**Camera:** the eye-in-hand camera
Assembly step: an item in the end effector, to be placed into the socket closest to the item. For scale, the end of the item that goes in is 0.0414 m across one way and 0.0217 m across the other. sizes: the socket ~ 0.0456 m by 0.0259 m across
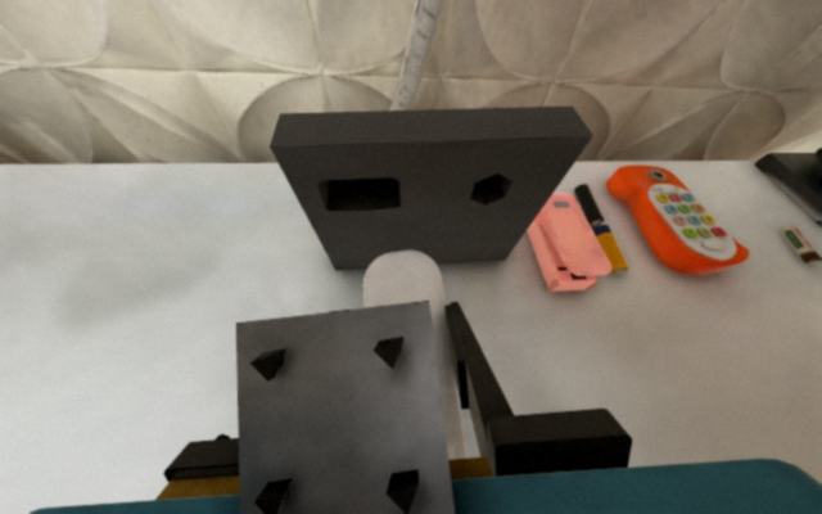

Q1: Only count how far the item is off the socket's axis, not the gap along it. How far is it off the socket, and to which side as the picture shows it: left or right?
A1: 21.4 mm to the right

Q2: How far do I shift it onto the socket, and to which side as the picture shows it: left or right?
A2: 21.4 mm to the left

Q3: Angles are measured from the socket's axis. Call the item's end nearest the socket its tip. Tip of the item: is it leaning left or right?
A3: Left.

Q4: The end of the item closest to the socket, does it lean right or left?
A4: It leans left.

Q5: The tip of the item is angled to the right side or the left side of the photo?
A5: It is angled to the left side.

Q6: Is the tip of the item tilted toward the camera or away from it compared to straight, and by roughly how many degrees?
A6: Toward the camera, 15°

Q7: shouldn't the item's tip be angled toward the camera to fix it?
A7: no

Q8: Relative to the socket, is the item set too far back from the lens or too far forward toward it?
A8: Too far back from the lens, 11.2 mm.

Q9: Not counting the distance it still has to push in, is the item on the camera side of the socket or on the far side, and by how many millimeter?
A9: On the far side, 11.2 mm.
